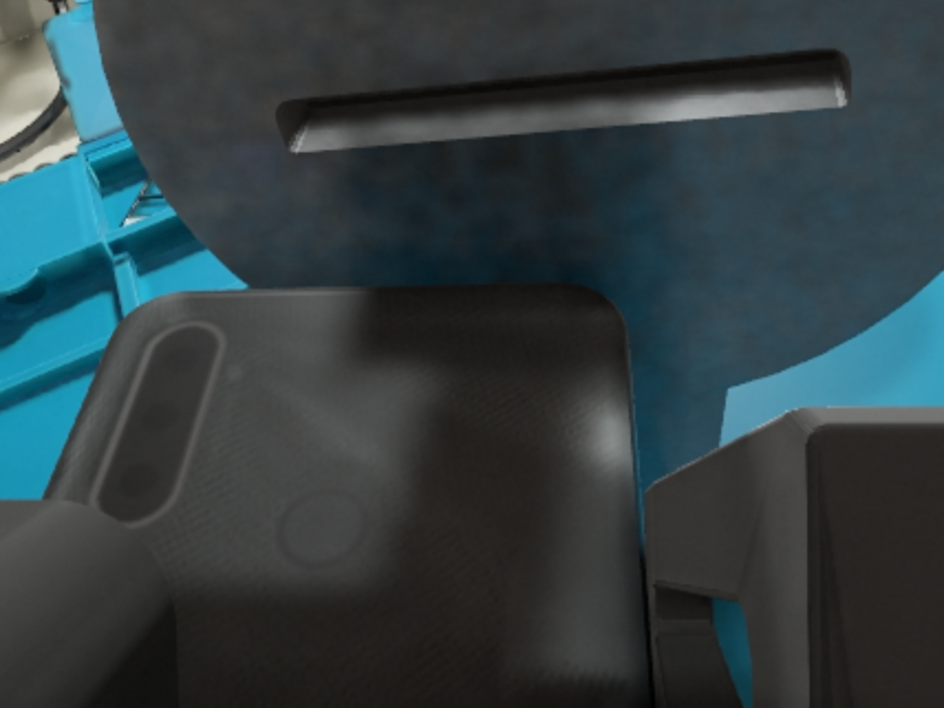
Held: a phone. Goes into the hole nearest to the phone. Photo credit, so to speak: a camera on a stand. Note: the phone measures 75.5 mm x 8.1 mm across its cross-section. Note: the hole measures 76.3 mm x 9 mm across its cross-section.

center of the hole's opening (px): [547, 103]
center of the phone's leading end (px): [373, 298]
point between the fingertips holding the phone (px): [323, 561]
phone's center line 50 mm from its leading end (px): [319, 606]
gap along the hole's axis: 4.5 mm
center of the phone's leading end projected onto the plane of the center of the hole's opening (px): [379, 277]
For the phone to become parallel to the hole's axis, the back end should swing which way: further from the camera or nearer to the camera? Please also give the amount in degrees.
further, 1°
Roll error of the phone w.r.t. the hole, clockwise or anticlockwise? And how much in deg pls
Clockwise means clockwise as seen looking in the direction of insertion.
clockwise, 7°
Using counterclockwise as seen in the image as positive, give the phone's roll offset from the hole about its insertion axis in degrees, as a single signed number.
-7
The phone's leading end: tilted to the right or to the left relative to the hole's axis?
left
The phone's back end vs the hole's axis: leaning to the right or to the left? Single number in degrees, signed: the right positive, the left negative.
5
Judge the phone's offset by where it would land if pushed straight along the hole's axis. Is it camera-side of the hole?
No.
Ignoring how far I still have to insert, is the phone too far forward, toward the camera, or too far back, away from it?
It's too far back.
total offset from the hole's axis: 42.8 mm
